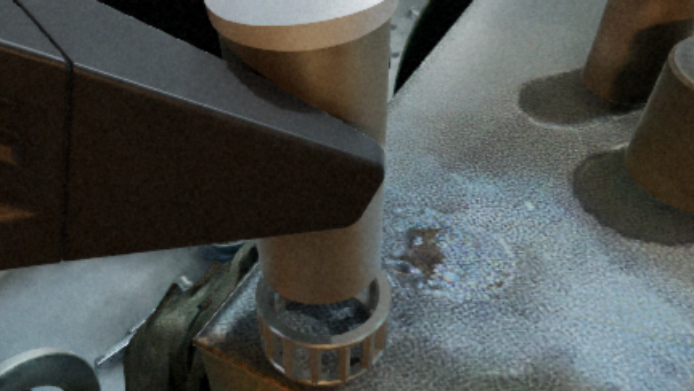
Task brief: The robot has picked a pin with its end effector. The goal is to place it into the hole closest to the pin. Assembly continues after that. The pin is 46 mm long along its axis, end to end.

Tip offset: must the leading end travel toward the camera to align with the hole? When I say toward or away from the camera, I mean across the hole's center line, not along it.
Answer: no
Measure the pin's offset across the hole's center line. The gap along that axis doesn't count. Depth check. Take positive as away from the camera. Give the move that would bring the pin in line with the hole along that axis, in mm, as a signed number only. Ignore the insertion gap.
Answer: +2.5
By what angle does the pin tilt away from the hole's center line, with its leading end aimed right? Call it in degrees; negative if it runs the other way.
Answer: +2
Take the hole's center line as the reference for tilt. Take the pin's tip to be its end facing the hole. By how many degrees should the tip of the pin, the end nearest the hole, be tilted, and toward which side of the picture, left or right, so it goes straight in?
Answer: 2° to the left
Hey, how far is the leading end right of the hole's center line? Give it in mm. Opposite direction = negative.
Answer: -0.5
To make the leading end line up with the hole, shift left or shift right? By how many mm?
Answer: right, 0.5 mm
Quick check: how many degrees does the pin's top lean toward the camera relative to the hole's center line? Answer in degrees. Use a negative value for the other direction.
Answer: +1
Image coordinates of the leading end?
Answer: [320, 259]
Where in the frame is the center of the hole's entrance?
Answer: [323, 290]
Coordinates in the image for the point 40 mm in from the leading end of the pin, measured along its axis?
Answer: [304, 26]
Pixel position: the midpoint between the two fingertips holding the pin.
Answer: [374, 132]
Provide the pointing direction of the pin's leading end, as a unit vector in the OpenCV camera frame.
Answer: [0.08, 0.63, 0.77]
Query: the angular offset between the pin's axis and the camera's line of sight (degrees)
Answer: 42°
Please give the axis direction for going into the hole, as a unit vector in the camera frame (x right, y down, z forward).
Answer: [0.04, 0.65, 0.76]
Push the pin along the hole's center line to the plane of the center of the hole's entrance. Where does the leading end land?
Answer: [320, 301]
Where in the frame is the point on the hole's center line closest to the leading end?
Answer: [323, 248]
